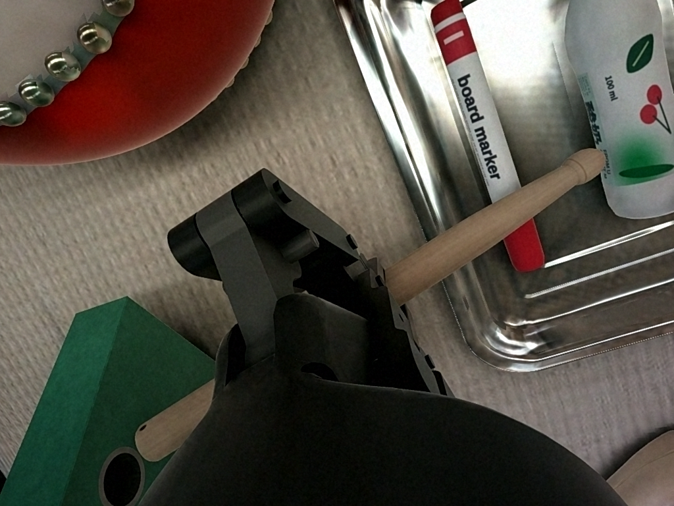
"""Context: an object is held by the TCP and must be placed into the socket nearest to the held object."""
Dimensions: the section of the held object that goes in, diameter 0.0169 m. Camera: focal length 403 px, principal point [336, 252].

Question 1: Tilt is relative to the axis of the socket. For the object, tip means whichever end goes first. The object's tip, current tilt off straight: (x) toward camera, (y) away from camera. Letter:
x

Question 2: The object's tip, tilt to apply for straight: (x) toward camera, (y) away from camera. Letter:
y

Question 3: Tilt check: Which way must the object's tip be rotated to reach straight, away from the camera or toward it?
The tip must be rotated 6° away from the camera.

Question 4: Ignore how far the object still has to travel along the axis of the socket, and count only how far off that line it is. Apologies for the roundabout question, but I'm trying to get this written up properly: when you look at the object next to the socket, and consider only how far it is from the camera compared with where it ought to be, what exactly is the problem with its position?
It's too close to the camera

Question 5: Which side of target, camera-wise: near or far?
Near.

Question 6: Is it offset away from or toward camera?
Toward

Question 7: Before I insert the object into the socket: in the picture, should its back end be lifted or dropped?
Dropped

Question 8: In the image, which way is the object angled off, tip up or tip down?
Tip down

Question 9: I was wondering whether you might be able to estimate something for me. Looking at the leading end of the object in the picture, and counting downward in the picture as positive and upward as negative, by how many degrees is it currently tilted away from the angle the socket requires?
+18°

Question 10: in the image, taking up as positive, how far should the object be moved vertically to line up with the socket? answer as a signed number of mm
-11.6 mm

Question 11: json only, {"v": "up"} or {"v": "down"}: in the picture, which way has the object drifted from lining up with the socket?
{"v": "up"}
